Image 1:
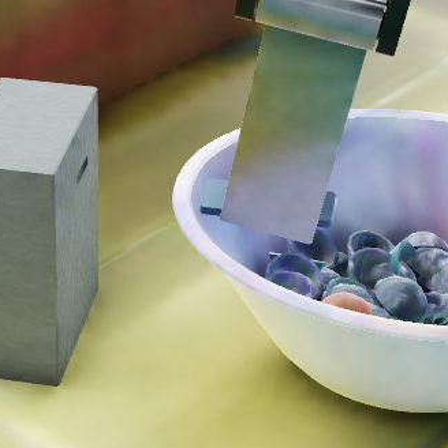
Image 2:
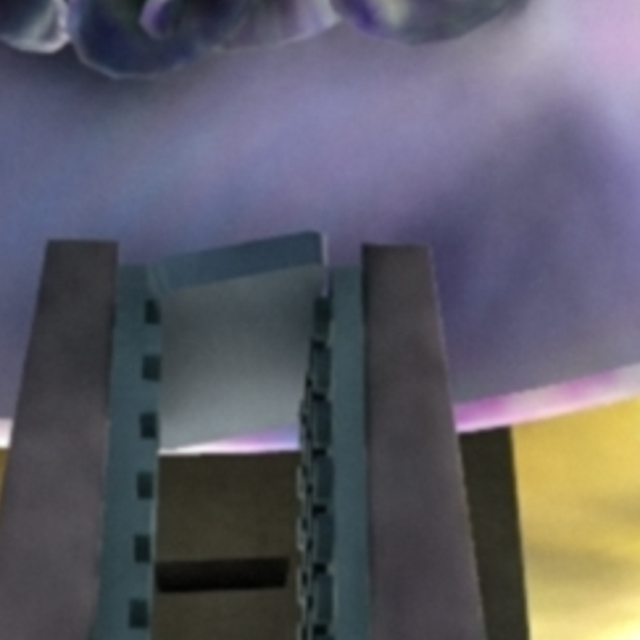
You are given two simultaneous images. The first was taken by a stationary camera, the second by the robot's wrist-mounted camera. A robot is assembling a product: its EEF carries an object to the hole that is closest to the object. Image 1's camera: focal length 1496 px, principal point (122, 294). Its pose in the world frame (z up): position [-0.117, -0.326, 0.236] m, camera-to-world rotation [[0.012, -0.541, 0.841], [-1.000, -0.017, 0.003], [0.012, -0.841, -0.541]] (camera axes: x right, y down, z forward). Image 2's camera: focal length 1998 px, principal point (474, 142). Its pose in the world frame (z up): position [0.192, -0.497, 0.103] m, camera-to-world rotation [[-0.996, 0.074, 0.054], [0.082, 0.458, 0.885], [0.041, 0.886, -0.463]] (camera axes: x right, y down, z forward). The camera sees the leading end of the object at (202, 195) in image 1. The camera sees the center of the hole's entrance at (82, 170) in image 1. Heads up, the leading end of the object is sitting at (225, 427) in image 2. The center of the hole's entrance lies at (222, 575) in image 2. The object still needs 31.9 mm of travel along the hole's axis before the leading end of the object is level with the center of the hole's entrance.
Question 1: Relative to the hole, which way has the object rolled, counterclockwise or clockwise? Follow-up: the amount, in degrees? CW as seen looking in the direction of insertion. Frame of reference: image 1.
11 degrees counterclockwise
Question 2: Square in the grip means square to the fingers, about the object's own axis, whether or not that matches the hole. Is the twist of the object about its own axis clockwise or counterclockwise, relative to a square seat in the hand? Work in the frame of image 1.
counterclockwise
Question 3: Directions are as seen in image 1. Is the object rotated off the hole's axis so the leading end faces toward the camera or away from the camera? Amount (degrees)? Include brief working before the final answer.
If it were straight, the object would be seen about 83° from end-on
It's seen about 81° from end-on
Its rear end leans 83 - 81 = 2° toward the camera, so its leading end points away from the camera
Answer: 2 degrees away
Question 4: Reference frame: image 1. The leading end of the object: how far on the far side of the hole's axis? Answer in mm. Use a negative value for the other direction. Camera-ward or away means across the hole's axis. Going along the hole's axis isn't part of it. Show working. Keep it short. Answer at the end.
Image 1: leading end at (202, 195), hole at (82, 170)
Image 2: leading end at (225, 427), hole at (222, 575)
Let g be the gap along the axis, d the offset away from image 1's camera, and s the offset downward in image 1
s ≈ 2.8 mm
In image 1 it looks 31.5 mm out along the axis: 0.98 g + 0.21 d = 31.5
In image 2 it looks 0.0 mm across the axis (right is positive): -0.88 d + 0.48 s = 0.0
Solving: g = 31.8 mm, d = 1.5 mm
Answer: 1.5
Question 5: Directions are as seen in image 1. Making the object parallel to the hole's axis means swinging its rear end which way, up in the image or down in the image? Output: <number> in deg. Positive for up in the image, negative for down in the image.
0
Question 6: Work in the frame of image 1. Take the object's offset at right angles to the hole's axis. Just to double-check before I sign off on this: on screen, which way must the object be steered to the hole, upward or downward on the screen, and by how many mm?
Upward, 2.8 mm
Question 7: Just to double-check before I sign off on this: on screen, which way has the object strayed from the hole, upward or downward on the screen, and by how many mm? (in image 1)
Downward, 2.8 mm
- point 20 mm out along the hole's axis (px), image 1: (157, 179)
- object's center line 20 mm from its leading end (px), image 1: (278, 203)
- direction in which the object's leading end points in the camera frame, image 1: [-0.97, -0.12, 0.20]
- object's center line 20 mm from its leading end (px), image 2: (234, 338)
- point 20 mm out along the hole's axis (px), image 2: (223, 510)
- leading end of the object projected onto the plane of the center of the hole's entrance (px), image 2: (223, 541)
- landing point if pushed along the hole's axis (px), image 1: (82, 181)
